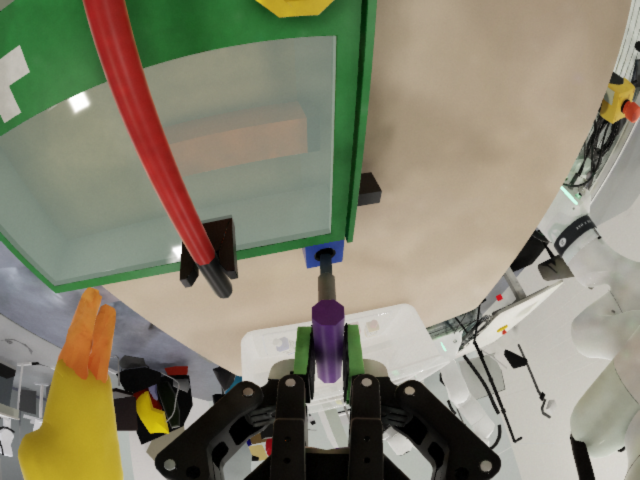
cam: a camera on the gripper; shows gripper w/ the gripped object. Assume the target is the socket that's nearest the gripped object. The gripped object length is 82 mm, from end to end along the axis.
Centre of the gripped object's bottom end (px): (325, 256)
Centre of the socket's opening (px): (324, 254)
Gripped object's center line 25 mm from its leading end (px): (326, 282)
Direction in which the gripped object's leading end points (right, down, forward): [-0.01, -0.64, 0.77]
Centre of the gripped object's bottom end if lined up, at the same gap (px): (325, 256)
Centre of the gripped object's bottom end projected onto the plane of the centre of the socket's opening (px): (324, 254)
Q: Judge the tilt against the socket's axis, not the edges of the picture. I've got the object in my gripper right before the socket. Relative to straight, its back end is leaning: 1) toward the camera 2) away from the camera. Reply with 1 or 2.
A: 1
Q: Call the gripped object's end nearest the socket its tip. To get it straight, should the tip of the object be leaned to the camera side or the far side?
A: Lean it 14° to the camera side.
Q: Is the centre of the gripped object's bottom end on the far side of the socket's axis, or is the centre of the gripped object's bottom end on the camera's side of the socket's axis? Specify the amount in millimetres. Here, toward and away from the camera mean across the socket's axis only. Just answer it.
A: 0.2 mm to the camera's side
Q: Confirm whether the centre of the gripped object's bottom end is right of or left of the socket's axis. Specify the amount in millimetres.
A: 0.0 mm
